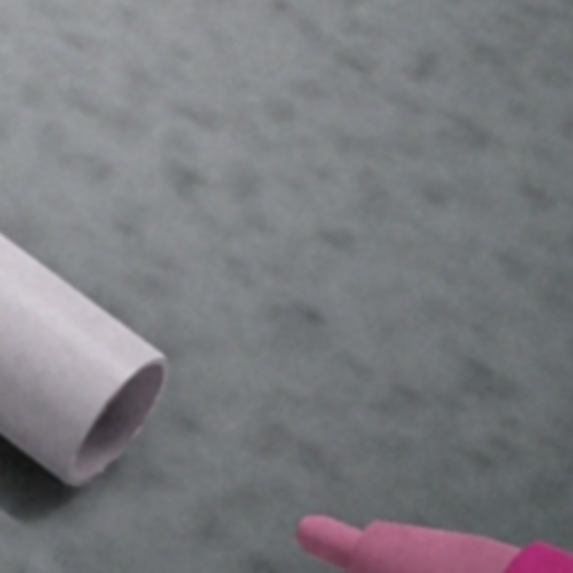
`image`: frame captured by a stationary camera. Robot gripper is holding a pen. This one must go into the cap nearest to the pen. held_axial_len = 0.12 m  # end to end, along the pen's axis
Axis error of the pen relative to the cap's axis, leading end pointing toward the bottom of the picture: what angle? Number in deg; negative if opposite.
13
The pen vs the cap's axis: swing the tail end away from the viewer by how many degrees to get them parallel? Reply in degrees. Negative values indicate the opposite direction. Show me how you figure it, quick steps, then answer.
If it were straight, the pen would be seen about 76° from end-on
It's seen about 70° from end-on
Its tail end leans 76 - 70 = 6° toward the viewer, so its leading end points away from the viewer
So: 6
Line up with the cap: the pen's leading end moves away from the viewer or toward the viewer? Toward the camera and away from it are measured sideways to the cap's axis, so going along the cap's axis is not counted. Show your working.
Leading end at (301, 528), cap at (118, 421)
Gap along the axis ≈ 23.1 mm
Pushed straight in, it lands at (118, 392)
Its miss has a component of 17.5 px toward the viewer
Scale that way ≈ 2.8 px/mm
Offset = 17.5 / 2.8 = 6.2 mm
So: Away
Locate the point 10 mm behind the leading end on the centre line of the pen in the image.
(391, 567)
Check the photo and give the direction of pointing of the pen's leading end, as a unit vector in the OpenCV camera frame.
[-0.83, -0.32, 0.44]
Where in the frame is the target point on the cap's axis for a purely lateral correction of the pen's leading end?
(298, 557)
